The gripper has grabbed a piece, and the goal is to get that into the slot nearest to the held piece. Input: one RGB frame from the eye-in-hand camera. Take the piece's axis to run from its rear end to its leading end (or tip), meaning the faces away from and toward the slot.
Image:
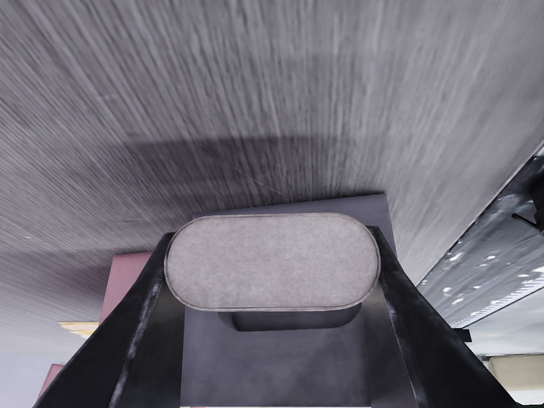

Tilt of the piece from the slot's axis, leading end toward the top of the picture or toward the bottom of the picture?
Up
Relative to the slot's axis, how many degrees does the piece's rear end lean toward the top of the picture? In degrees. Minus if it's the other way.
-12
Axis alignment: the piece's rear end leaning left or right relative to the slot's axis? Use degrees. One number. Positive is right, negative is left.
9
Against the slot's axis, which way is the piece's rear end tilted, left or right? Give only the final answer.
Right
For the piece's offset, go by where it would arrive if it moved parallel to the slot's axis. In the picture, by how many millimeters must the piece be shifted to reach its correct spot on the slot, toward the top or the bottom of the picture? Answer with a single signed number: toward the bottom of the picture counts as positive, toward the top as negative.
+2.7 mm
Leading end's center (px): [276, 273]
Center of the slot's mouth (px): [286, 294]
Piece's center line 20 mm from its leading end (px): [273, 268]
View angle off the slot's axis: 18°
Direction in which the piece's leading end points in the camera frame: [0.05, 0.29, 0.96]
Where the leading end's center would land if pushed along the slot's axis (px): [286, 288]
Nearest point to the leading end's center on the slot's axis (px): [276, 279]
